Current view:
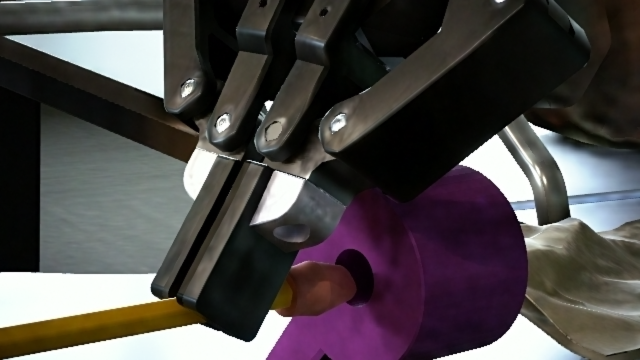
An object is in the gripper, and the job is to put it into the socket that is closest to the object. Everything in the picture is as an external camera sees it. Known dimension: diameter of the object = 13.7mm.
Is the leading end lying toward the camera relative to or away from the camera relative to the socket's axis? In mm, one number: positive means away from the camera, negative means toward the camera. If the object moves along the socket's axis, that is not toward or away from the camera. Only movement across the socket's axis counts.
-1.4
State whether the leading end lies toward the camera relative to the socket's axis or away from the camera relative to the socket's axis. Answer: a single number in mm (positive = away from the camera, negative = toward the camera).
-1.4
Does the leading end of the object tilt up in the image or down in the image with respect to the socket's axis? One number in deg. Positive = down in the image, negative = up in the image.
1
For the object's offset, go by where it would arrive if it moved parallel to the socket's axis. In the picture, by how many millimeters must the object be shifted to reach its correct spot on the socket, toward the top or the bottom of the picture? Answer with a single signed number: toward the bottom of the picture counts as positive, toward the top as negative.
-0.8 mm
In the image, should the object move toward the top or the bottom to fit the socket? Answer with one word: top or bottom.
top
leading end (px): (350, 281)
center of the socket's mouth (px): (353, 277)
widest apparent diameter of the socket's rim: 59 px
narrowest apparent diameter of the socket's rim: 39 px
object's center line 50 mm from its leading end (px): (192, 309)
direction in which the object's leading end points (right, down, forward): [0.74, -0.10, 0.66]
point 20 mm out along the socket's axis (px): (293, 290)
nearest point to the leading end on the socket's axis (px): (345, 279)
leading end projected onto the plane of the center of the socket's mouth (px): (357, 280)
